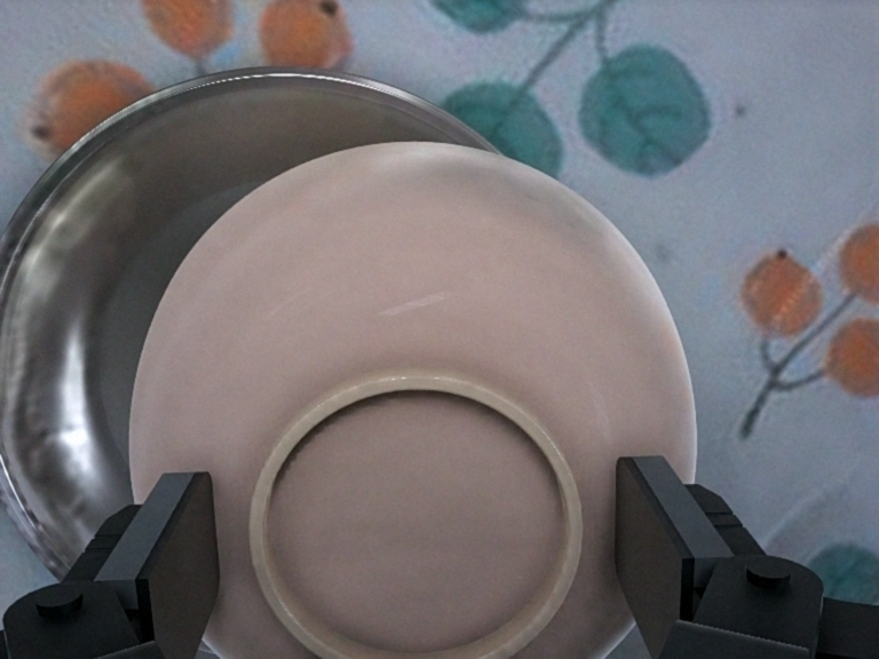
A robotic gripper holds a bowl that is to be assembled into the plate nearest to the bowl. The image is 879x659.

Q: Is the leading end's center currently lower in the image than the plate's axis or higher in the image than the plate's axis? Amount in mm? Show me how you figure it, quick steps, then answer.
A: Leading end at (414, 418), plate at (292, 385)
Gap along the axis ≈ 12.0 mm
Pushed straight in, it lands at (411, 406)
Its miss has a component of 23.2 px toward the bottom of the picture
Scale that way ≈ 4.25 px/mm
Offset = 23.2 / 4.25 = 5.5 mm
Answer: Lower, 5.5 mm
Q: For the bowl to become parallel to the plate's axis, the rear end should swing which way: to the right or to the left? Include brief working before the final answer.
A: Leading end at (414, 418)
50 mm back along its center line: (416, 512)
If it were straight, that would be at (432, 487)
The difference has a component of 16.7 px to the left
At about 5.98 px/mm, that's 16.7 / 5.98 = 2.8 mm
Its rear end leans asin(2.8 / 50) = 3° that way, so its leading end points to the right
Answer: Right
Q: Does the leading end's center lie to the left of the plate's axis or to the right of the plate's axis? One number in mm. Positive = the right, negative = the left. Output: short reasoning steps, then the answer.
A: Leading end at (414, 418), plate at (292, 385)
Gap along the axis ≈ 12.0 mm
Pushed straight in, it lands at (411, 406)
Its miss has a component of 118.9 px to the right
Scale that way ≈ 4.35 px/mm
Offset = 118.9 / 4.35 = 27.3 mm
Answer: 27.3
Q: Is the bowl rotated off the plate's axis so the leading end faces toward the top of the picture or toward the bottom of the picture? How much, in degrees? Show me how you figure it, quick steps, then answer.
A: Leading end at (414, 418)
50 mm back along its center line: (416, 512)
If it were straight, that would be at (432, 487)
The difference has a component of 25.1 px toward the bottom of the picture
At about 5.78 px/mm, that's 25.1 / 5.78 = 4.3 mm
Its rear end leans asin(4.3 / 50) = 5° that way, so its leading end points toward the top of the picture
Answer: Up, 5°
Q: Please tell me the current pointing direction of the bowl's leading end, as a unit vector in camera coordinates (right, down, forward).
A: [-0.03, -0.22, 0.97]
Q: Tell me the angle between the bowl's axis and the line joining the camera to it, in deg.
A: 18°
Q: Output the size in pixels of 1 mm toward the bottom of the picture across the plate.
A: 4.3
